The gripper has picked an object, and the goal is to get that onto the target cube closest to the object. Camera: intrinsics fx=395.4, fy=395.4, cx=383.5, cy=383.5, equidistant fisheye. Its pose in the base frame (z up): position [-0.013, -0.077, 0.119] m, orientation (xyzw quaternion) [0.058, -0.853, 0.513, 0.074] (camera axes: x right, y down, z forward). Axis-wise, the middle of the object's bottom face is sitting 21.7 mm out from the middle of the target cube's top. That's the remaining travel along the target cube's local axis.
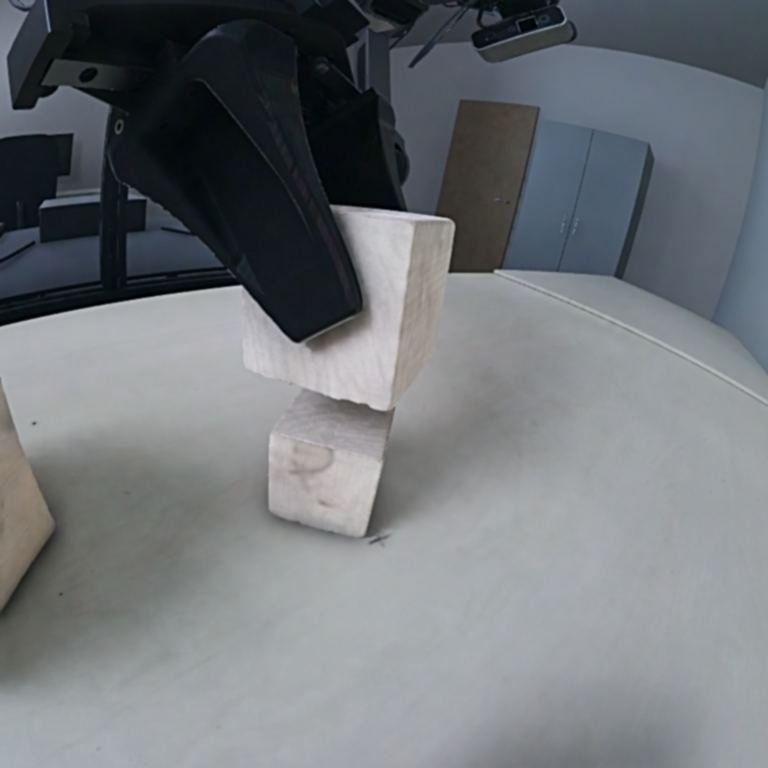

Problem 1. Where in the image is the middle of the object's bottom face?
(346, 361)
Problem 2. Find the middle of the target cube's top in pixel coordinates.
(339, 415)
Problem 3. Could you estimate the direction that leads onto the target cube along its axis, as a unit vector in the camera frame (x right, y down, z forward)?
[-0.19, 0.87, 0.46]
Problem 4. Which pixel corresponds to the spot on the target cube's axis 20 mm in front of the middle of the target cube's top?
(346, 366)
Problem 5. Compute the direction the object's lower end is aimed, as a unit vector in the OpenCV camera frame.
[-0.11, 0.89, 0.45]
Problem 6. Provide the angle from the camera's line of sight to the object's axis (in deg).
66°
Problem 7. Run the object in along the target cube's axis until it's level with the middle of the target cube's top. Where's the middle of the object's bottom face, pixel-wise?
(338, 415)
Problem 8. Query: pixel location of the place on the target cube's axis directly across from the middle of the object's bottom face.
(347, 361)
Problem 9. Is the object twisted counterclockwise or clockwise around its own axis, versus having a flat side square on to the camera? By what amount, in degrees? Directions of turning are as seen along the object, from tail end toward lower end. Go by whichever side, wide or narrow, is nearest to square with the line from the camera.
Clockwise, 24°
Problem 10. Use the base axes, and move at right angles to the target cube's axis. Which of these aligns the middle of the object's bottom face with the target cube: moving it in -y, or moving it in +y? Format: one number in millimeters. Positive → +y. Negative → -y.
0
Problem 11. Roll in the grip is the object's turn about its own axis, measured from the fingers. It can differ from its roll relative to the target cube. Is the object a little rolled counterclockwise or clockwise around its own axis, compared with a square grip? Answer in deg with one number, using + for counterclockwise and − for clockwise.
-1
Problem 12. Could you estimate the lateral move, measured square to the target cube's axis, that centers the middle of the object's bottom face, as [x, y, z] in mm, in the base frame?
[-0.2, 0.2, 0.0]
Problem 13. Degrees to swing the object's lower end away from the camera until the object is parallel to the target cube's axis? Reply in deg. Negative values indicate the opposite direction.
1
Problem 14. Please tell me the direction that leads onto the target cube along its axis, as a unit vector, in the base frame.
[0.00, 0.00, -1.00]
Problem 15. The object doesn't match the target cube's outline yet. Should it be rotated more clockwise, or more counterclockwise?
It should be rotated more counterclockwise.
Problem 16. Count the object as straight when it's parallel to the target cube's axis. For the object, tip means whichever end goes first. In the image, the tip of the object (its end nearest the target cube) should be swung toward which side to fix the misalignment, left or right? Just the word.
left
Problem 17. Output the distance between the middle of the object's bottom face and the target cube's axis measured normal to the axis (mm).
0 mm
